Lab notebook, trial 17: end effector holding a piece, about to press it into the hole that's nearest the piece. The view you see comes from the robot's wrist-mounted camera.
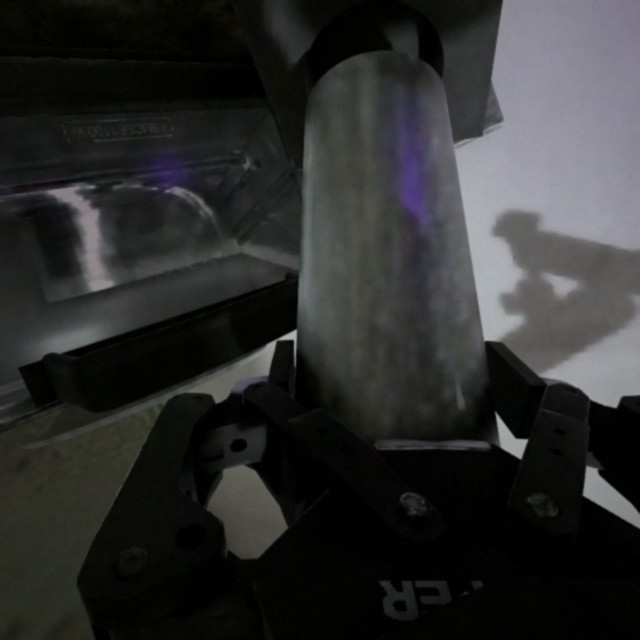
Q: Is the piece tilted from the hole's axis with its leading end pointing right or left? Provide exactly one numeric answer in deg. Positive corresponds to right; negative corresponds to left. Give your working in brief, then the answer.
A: Leading end at (374, 114)
50 mm back along its center line: (378, 199)
If it were straight, that would be at (377, 188)
The difference has a component of 0.6 px right
At about 2.17 px/mm, that's 0.6 / 2.17 = 0.3 mm
Its rear end leans asin(0.3 / 50) = 0° that way
=> 0
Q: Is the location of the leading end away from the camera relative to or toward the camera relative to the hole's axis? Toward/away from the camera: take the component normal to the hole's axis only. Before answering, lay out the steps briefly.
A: Leading end at (374, 114), hole at (372, 79)
Gap along the axis ≈ 23.3 mm
Pushed straight in, it lands at (372, 85)
Its miss has a component of 5.3 px away from the camera
Scale that way ≈ 1.82 px/mm
Offset = 5.3 / 1.82 = 2.9 mm
=> Away
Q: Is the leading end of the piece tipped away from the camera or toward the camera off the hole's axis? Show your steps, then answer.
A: Leading end at (374, 114)
50 mm back along its center line: (378, 199)
If it were straight, that would be at (377, 188)
The difference has a component of 11.9 px away from the camera
At about 1.54 px/mm, that's 11.9 / 1.54 = 7.7 mm
Its rear end leans asin(7.7 / 50) = 9° that way, so its leading end points toward the camera
=> Toward
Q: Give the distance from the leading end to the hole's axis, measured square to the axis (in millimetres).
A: 2.9 mm
